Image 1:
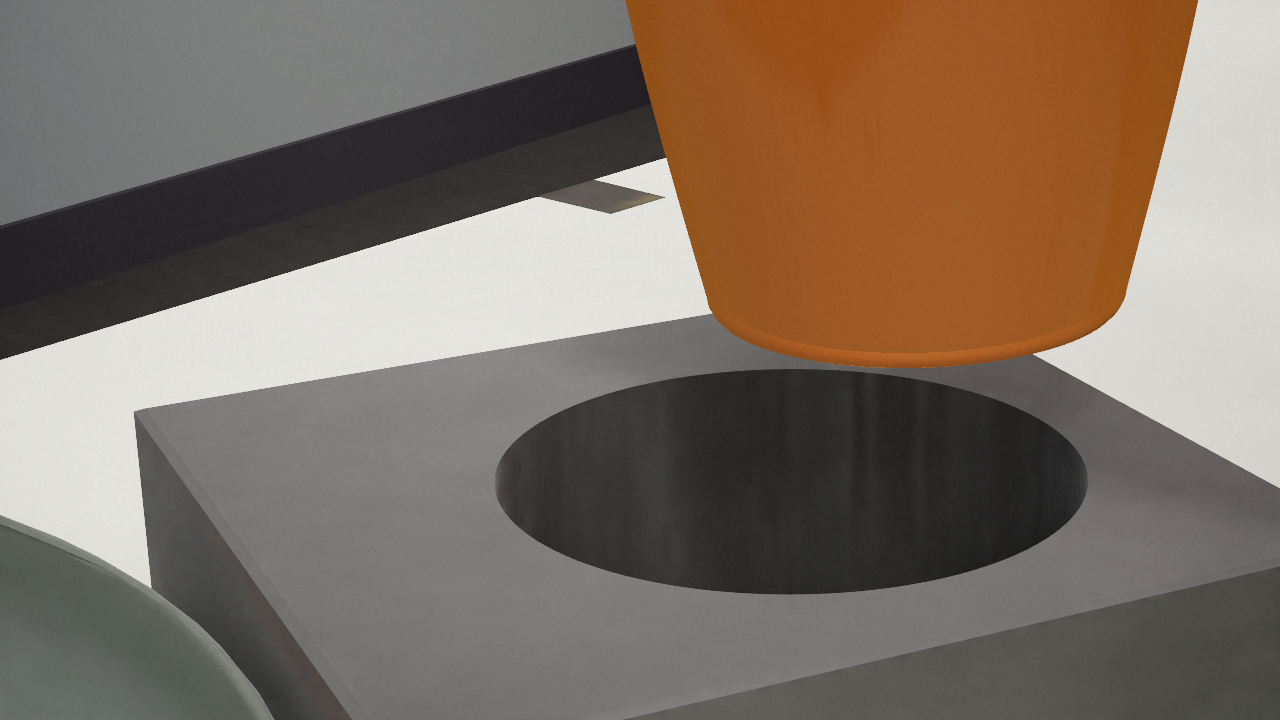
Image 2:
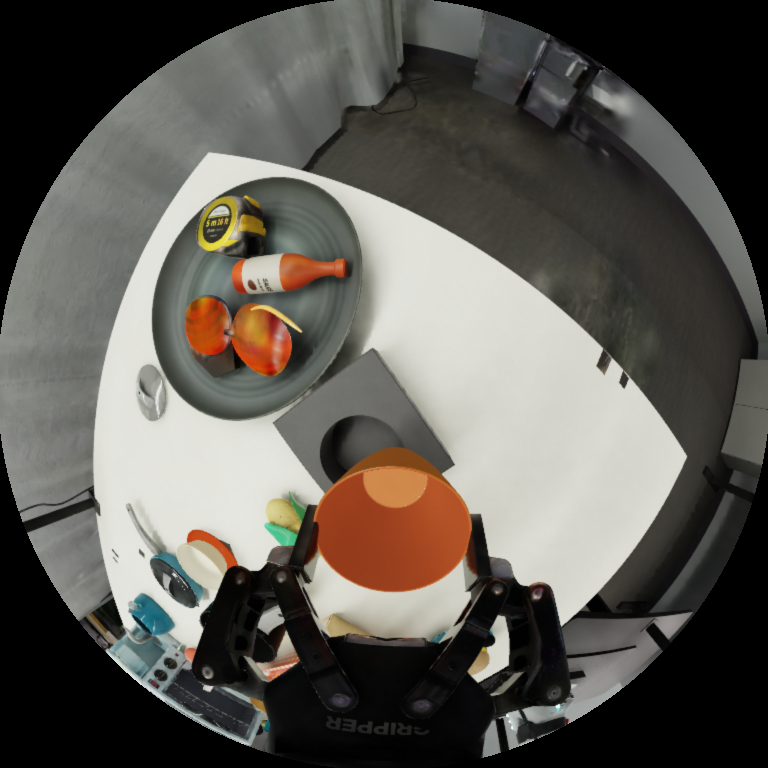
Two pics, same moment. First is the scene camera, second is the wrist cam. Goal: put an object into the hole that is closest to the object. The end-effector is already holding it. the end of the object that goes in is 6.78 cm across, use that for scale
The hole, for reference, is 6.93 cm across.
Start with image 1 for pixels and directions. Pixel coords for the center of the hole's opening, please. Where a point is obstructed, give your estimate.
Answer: x=789, y=469

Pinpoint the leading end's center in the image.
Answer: x=915, y=304

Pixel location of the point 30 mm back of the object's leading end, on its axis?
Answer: x=911, y=68

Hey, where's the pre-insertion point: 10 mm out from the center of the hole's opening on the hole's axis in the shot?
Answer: x=788, y=389

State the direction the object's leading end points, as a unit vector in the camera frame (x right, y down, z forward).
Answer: [0.05, 0.94, 0.33]

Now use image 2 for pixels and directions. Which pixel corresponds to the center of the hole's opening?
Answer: x=361, y=458

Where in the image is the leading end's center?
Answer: x=395, y=479

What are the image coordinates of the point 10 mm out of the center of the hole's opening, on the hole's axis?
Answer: x=359, y=462

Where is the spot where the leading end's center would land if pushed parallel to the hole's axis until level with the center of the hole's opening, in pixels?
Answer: x=395, y=472

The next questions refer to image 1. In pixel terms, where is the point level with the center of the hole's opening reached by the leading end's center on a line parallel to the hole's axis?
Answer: x=913, y=394

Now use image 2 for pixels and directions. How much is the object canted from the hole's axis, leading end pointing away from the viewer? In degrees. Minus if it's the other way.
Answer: 2

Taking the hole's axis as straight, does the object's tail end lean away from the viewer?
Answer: No

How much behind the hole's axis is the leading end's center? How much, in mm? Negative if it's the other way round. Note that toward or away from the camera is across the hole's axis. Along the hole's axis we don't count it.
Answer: 6.4

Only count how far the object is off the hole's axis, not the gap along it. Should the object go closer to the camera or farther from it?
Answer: Closer
